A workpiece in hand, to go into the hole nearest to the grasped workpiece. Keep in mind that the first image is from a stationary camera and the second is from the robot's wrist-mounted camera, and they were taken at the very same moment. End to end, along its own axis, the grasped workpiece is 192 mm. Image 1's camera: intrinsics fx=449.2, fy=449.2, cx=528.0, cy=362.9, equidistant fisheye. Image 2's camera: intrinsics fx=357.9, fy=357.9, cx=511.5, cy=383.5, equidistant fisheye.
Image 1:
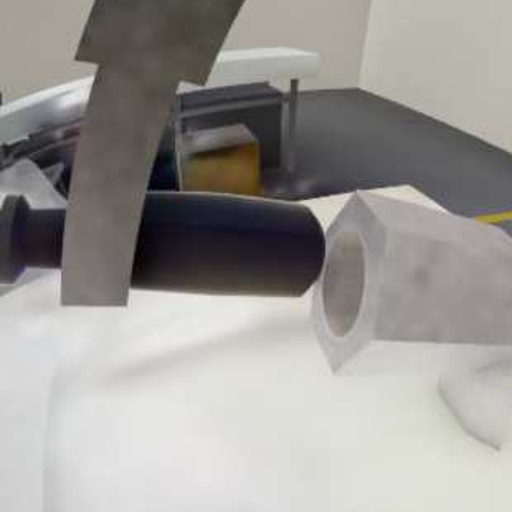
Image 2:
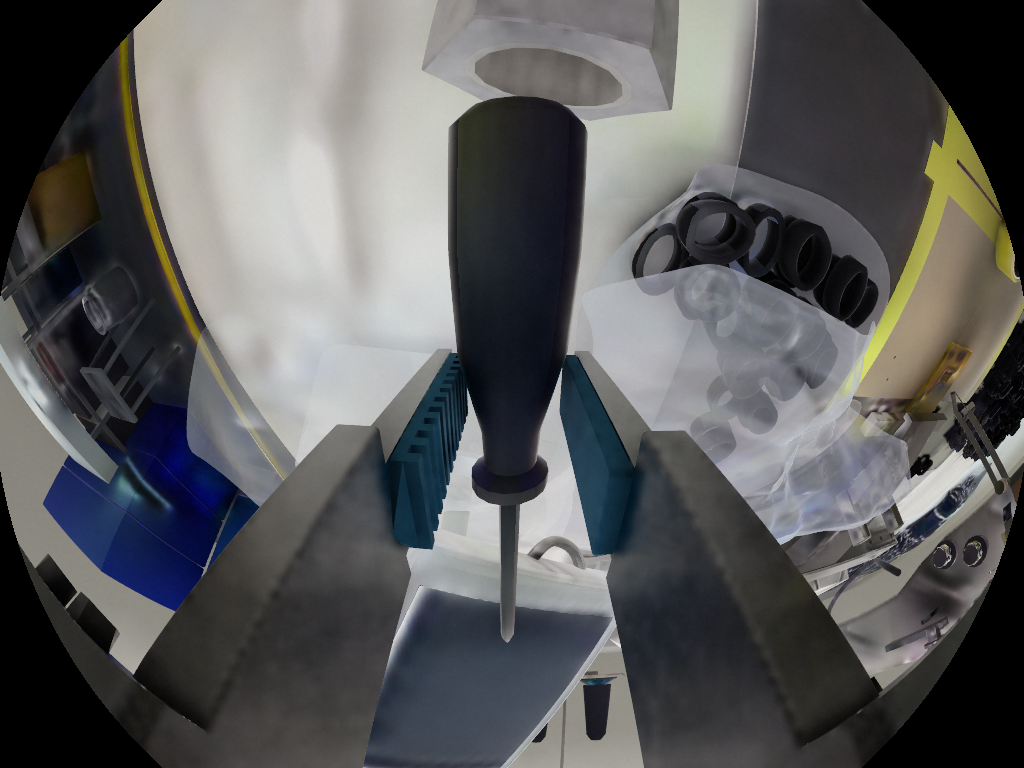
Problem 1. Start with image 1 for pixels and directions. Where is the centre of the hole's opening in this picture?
(341, 282)
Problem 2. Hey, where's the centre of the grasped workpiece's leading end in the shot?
(310, 252)
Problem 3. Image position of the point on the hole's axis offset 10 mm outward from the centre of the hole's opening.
(312, 278)
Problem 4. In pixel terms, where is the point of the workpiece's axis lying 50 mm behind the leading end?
(145, 242)
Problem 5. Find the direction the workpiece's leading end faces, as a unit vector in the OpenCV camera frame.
[0.58, -0.06, 0.81]
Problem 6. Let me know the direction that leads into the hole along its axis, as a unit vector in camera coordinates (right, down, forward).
[0.66, 0.00, 0.75]
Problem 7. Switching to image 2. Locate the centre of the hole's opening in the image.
(549, 80)
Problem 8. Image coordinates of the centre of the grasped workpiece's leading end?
(521, 111)
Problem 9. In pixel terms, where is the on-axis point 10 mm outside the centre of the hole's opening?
(544, 118)
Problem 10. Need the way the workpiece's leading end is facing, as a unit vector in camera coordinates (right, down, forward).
[0.02, -0.91, -0.41]
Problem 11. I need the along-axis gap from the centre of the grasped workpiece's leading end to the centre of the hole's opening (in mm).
11.1 mm
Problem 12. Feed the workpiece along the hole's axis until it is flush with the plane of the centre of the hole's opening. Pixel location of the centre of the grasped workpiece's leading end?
(528, 66)
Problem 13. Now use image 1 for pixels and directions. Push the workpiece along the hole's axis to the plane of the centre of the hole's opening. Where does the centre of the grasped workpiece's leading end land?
(343, 257)
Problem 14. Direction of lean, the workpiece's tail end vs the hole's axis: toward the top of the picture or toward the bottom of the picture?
down
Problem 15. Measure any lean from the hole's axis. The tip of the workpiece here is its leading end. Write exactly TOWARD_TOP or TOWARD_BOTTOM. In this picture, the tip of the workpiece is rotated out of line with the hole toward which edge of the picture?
TOWARD_TOP
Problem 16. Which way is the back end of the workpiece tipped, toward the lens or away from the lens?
Toward the lens
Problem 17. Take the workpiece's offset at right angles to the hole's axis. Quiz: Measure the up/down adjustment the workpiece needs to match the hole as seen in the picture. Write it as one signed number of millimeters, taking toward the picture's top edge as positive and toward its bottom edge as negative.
-7.6 mm
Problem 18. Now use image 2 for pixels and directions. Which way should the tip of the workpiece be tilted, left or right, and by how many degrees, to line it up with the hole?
Right, 6.8 degrees
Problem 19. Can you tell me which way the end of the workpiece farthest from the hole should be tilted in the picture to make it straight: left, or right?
Left
